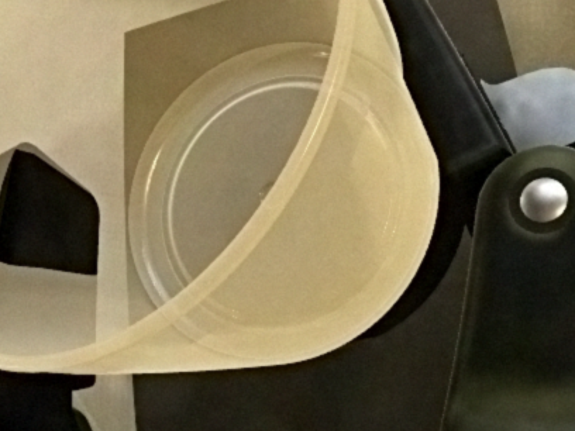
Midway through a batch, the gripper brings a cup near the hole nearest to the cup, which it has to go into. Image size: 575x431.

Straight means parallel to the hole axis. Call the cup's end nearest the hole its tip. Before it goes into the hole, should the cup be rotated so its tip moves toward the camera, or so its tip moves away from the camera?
It should be rotated so its tip moves away from the camera.
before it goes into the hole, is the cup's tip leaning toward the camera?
yes
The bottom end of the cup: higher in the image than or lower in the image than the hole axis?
lower
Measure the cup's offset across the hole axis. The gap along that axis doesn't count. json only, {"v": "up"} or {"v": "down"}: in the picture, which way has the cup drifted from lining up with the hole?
{"v": "down"}
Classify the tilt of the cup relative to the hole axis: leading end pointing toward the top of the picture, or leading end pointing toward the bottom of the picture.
down
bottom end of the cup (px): [275, 197]
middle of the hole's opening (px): [308, 192]
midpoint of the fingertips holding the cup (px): [202, 82]
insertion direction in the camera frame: [0.41, 0.33, 0.85]
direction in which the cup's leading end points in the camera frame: [0.43, 0.43, 0.79]
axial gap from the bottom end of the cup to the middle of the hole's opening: 16 mm
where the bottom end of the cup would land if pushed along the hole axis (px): [304, 208]
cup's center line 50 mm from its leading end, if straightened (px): [100, 127]
